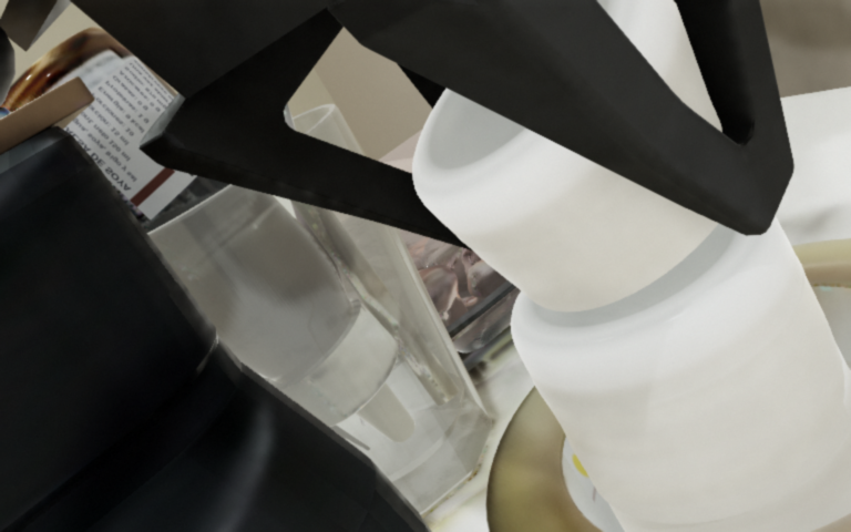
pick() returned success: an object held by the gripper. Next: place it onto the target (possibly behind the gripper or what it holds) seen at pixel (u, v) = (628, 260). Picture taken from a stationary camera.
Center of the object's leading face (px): (626, 189)
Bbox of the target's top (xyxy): [509, 186, 763, 344]
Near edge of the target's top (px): (656, 320)
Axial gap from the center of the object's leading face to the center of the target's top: 11 mm
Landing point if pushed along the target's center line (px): (650, 238)

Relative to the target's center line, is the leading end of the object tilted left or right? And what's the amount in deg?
16° right

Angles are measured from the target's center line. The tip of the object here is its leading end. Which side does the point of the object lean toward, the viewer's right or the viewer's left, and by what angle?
The viewer's right, 16°

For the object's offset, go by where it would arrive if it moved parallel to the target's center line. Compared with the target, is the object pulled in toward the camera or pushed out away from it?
Pushed out

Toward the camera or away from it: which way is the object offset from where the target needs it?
Away

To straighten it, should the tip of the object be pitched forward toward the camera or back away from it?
The tip should be pitched forward toward the camera.

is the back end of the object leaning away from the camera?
no
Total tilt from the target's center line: 20°
